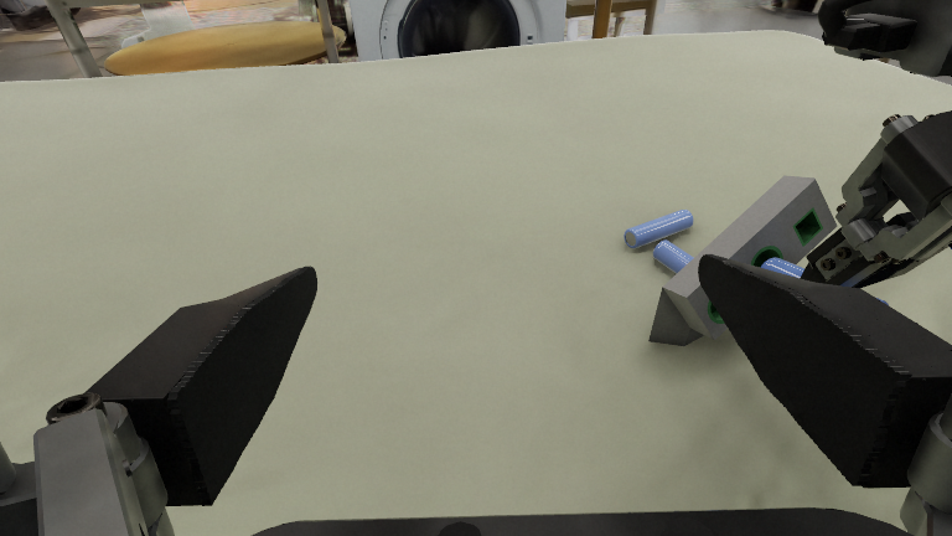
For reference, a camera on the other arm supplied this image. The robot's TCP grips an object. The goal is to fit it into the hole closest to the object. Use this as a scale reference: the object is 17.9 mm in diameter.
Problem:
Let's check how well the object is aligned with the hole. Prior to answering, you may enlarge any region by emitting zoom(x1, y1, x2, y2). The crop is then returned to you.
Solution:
zoom(700, 200, 830, 330)
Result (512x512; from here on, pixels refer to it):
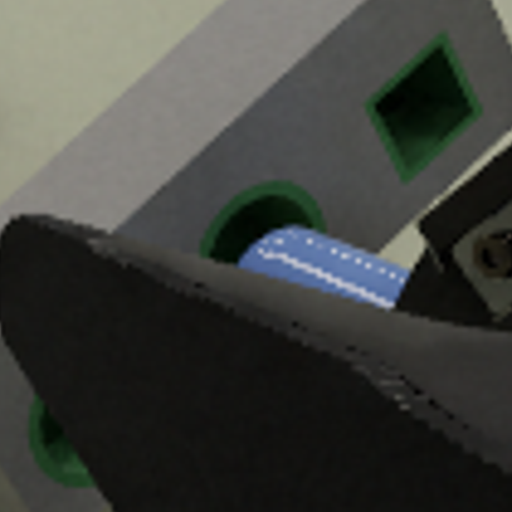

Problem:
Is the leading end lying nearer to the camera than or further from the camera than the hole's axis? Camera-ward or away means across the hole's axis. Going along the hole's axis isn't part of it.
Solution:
Nearer

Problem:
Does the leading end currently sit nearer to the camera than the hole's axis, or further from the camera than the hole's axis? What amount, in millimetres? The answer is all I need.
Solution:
Nearer, 3.6 mm

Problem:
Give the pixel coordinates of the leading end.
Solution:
(273, 280)

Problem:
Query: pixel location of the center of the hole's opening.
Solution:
(261, 259)

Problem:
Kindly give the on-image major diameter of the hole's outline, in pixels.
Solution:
134 px

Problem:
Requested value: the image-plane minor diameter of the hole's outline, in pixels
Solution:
98 px

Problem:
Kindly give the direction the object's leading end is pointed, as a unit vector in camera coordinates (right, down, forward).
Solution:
[-0.23, -0.34, 0.91]

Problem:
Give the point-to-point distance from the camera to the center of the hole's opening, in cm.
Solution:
34.9 cm

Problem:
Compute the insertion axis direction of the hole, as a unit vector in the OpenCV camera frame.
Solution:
[-0.27, -0.24, 0.93]

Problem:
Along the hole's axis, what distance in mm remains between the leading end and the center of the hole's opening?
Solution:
6.8 mm

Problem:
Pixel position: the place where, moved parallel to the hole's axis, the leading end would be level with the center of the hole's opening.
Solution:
(237, 269)
